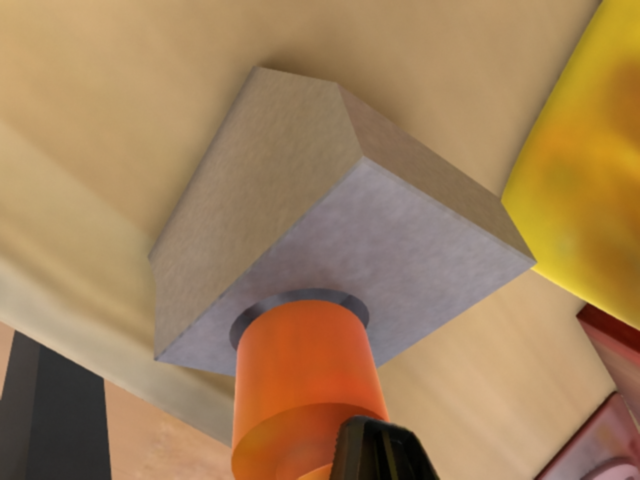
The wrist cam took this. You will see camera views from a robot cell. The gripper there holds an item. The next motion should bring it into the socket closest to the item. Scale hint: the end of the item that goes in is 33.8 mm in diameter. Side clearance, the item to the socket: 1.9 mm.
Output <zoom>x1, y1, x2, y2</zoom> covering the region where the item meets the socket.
<zoom>150, 200, 430, 480</zoom>
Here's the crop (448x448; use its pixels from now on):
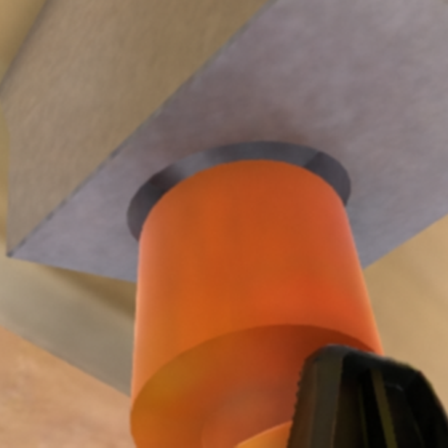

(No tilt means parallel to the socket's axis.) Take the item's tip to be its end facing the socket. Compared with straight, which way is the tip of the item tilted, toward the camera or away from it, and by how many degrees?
Away from the camera, 16°

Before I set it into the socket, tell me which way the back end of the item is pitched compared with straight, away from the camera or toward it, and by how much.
Toward the camera by 16°
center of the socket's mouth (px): (241, 208)
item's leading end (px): (245, 240)
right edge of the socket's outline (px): (351, 186)
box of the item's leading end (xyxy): [139, 159, 347, 311]
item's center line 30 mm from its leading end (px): (274, 412)
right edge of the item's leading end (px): (347, 220)
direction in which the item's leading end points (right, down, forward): [-0.15, -0.54, 0.83]
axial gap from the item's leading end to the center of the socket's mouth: 7.2 mm
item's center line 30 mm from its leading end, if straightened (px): (281, 438)
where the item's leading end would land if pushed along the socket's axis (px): (238, 201)
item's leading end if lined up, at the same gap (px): (248, 246)
